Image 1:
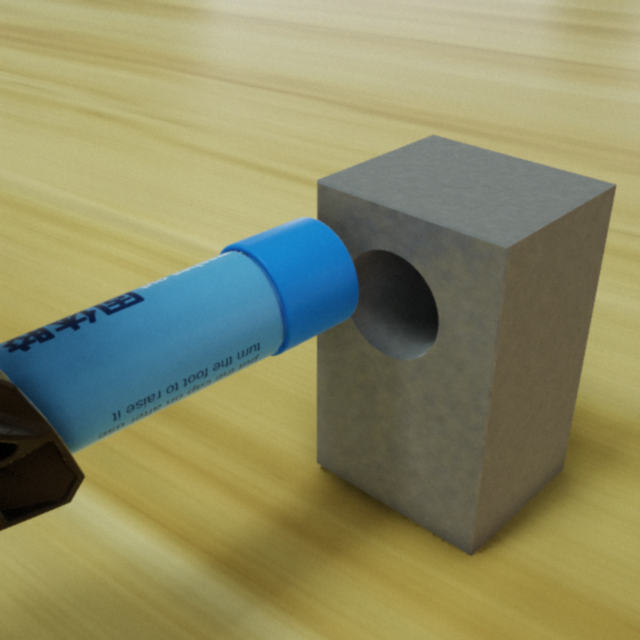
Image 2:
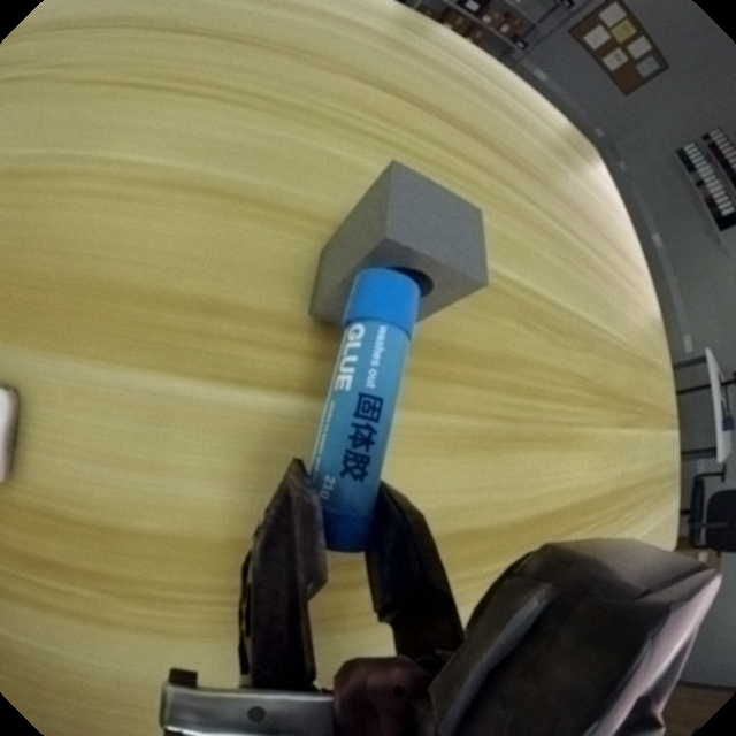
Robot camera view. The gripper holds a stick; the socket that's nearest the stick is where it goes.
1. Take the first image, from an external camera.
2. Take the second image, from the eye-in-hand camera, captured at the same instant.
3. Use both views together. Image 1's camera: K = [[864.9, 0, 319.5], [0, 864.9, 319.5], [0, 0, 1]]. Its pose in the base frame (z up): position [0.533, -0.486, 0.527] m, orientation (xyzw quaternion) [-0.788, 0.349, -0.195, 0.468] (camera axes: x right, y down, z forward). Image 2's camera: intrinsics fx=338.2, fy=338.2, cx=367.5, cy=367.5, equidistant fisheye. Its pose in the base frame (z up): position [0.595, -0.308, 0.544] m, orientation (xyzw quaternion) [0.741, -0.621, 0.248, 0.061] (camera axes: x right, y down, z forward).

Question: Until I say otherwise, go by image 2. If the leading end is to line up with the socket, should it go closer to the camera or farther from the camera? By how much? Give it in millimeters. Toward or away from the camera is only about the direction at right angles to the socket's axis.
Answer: 14.2 mm farther
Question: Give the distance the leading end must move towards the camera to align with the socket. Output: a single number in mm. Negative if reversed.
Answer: -14.2
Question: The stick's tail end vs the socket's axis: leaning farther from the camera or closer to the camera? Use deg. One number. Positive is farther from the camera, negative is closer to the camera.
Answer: -1
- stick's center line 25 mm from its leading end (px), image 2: (374, 343)
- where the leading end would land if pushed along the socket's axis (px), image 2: (389, 265)
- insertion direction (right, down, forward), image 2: [0.10, -0.95, 0.29]
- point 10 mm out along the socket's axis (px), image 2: (400, 303)
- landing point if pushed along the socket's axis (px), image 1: (351, 255)
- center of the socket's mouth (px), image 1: (389, 305)
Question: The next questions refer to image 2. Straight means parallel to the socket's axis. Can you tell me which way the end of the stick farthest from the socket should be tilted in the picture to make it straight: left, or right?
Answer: Right
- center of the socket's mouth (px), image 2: (402, 284)
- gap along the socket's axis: 10.6 mm
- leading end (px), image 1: (321, 269)
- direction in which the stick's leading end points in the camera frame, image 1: [0.75, -0.37, 0.54]
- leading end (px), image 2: (387, 287)
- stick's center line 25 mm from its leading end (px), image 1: (234, 308)
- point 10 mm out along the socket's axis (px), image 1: (362, 321)
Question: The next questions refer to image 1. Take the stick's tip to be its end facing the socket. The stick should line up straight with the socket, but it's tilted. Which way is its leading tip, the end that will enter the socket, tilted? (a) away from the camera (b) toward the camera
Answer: b
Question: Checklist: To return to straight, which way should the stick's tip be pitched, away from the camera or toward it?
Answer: The tip should be pitched 6° away from the camera.
